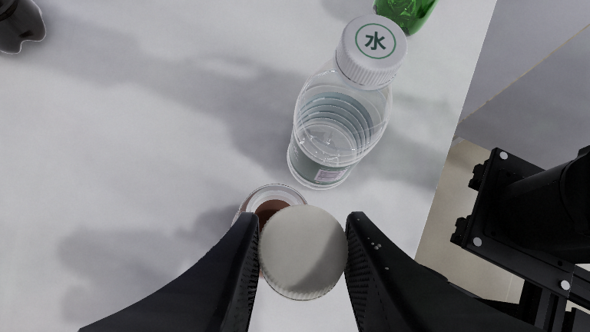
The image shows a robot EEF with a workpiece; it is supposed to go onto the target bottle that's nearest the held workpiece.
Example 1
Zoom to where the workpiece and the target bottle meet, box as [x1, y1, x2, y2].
[200, 122, 410, 332]
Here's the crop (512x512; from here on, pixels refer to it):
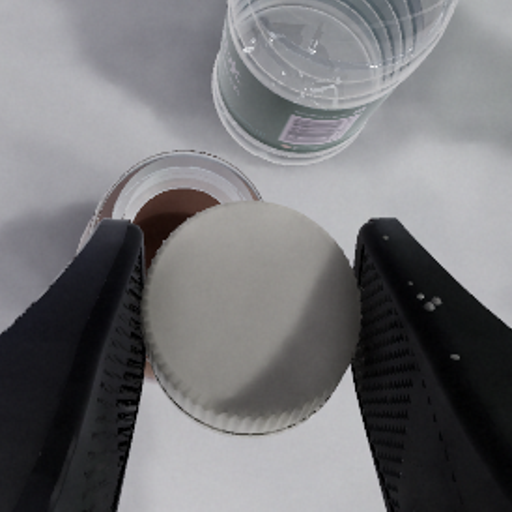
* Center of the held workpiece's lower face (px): (247, 329)
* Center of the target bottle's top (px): (185, 227)
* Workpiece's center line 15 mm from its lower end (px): (251, 301)
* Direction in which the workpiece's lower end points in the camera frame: [-0.01, 0.50, 0.87]
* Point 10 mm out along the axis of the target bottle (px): (187, 218)
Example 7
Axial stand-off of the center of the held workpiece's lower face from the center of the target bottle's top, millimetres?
Can't tell exactly from nearly end-on: about 2 to 16 mm. A side view would help.
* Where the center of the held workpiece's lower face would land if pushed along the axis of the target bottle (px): (243, 330)
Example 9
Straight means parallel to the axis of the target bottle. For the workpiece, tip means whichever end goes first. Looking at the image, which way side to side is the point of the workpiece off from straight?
Right
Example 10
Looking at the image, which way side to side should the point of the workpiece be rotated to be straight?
Left
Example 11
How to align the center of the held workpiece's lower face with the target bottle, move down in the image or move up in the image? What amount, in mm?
Up, 17 mm
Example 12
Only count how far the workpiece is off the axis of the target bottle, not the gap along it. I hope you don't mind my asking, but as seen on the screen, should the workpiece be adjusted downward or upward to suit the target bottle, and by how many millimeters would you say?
Upward, 17 mm
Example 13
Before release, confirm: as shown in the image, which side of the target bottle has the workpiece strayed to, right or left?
Right
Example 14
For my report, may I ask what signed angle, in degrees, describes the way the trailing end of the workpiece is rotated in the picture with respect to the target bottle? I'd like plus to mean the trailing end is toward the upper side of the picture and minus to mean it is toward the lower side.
+12.9°
